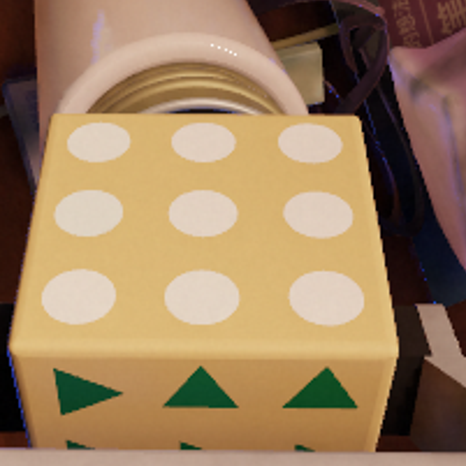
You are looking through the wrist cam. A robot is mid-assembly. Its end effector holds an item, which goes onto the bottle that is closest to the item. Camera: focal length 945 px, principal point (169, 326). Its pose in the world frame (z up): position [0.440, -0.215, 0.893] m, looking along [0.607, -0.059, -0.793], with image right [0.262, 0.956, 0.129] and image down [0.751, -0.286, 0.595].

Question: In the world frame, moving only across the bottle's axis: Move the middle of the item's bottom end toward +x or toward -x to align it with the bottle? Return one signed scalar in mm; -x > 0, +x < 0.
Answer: -4.3
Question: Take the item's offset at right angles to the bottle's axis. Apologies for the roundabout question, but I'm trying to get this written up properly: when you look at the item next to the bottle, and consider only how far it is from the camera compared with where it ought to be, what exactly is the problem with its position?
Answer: It's too close to the camera
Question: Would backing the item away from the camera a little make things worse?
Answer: No
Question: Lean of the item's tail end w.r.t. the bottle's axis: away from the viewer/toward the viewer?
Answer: away
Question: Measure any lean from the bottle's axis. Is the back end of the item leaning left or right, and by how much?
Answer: Left, 12°
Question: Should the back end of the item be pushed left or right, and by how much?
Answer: Right, 12°
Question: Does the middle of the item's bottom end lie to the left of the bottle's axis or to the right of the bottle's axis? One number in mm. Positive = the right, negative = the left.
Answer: 1.1
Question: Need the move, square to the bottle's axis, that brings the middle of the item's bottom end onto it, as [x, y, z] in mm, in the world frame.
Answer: [4.3, -1.1, 0.0]
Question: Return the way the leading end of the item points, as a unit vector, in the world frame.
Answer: [-0.16, 0.20, -0.97]
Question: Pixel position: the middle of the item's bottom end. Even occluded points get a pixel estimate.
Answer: (202, 225)
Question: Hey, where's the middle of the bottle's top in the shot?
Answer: (193, 216)
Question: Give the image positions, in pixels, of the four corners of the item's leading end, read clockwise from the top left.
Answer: (48, 109), (360, 110), (326, 319), (76, 316)
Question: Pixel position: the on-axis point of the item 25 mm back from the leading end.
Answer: (201, 315)
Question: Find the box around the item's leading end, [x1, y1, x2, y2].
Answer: [48, 109, 360, 319]
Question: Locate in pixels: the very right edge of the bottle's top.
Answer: (314, 179)
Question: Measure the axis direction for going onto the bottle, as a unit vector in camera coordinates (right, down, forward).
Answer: [-0.13, -0.60, 0.79]
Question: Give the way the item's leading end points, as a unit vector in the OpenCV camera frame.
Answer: [0.03, -0.75, 0.66]
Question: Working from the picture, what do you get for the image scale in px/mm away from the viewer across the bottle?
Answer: 3.9
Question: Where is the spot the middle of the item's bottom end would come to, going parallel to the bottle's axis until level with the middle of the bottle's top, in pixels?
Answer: (193, 198)
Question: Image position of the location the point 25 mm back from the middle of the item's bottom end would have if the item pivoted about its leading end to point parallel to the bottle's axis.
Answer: (223, 294)
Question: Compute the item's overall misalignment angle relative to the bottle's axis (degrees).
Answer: 15
